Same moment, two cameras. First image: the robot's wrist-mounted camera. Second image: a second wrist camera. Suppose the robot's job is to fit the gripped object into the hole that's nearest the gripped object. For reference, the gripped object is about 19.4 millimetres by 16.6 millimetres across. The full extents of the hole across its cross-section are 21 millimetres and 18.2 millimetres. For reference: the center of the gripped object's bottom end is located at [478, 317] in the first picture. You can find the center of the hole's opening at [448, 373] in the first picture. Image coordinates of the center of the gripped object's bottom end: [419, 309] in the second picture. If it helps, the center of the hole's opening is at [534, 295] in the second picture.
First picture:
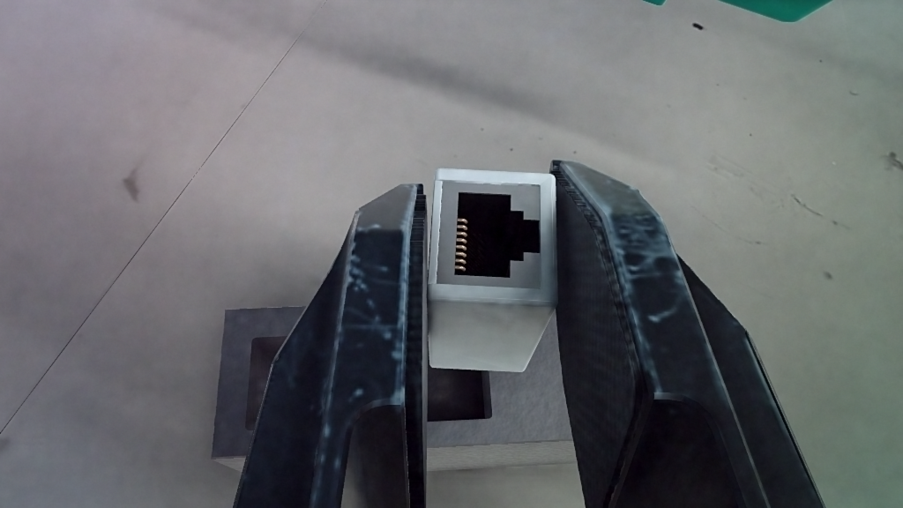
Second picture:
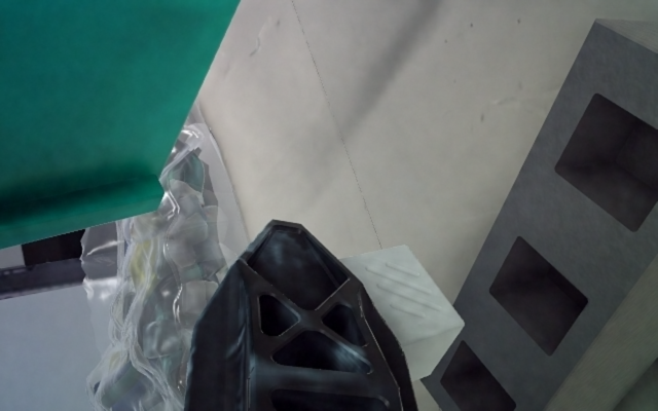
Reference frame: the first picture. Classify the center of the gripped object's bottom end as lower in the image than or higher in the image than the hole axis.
higher

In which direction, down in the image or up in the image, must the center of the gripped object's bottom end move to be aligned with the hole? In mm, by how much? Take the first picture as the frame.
down, 1.5 mm

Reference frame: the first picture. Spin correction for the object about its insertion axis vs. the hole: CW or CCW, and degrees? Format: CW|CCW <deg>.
CCW 6

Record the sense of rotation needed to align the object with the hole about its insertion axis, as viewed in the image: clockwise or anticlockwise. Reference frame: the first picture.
anticlockwise
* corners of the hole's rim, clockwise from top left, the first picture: [407, 330], [485, 327], [492, 418], [409, 422]
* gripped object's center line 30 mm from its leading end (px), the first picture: [491, 248]
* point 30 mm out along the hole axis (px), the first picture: [451, 332]
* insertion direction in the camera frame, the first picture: [-0.02, 0.42, 0.91]
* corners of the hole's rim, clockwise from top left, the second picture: [518, 234], [589, 300], [549, 357], [488, 291]
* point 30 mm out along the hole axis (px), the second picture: [430, 326]
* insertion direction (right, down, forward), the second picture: [0.85, -0.13, 0.51]
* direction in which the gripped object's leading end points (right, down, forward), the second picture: [0.85, -0.13, 0.51]
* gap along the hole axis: 33.9 mm
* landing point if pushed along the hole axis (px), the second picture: [539, 275]
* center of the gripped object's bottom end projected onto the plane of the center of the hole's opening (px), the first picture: [470, 366]

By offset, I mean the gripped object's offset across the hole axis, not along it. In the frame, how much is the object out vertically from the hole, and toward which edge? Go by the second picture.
3.8 mm, toward the top edge

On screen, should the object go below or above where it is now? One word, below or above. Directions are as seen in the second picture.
below
